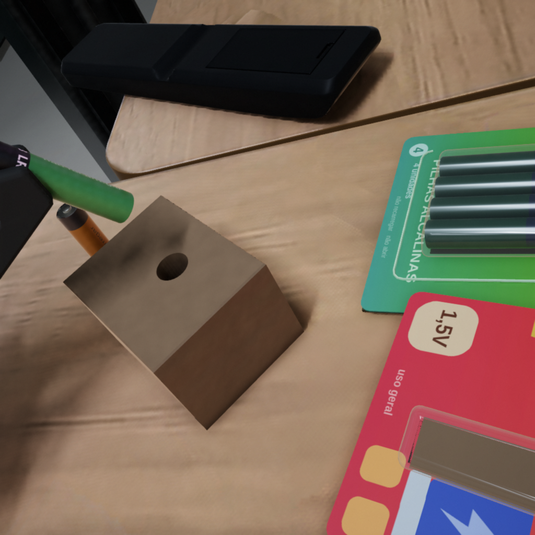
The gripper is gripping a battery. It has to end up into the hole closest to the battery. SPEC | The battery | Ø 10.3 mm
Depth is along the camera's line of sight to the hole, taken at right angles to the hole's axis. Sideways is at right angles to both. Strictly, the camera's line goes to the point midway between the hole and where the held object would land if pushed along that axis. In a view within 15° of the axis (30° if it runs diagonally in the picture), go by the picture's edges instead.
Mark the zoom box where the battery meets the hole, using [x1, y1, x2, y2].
[0, 70, 270, 340]
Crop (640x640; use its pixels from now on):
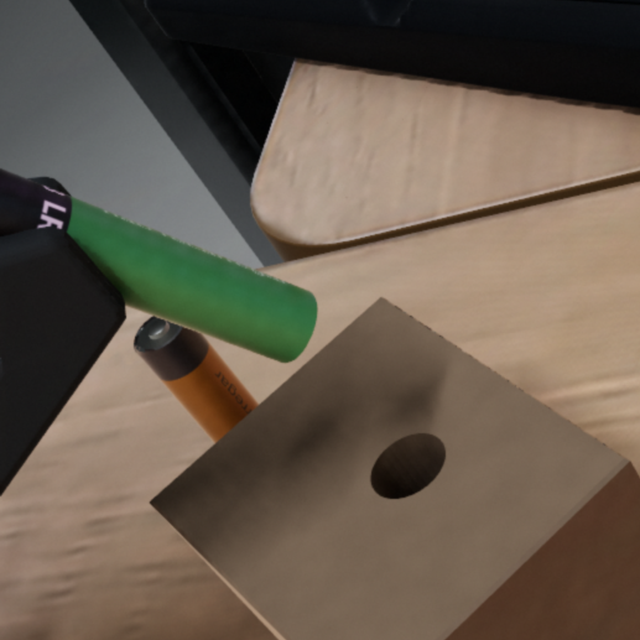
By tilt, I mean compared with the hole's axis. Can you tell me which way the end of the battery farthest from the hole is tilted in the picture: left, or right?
Left
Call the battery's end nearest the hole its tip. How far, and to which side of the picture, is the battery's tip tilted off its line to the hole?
30° to the right
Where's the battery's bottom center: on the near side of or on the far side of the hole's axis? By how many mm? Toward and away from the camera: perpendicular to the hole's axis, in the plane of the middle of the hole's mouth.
6.5 mm to the far side
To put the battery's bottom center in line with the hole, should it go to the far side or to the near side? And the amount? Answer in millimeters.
6.5 mm to the near side
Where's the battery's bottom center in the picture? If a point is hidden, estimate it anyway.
(299, 328)
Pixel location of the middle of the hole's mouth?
(407, 465)
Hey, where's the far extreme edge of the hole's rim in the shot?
(391, 443)
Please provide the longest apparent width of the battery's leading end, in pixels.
76
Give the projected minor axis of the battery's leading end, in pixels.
31
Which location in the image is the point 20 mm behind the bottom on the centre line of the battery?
(161, 275)
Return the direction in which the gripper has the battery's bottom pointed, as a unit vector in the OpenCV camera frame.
[0.76, 0.28, 0.59]
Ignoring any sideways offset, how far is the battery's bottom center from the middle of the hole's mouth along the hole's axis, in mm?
25.3 mm
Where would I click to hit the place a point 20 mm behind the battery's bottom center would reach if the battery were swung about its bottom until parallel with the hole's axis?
(220, 221)
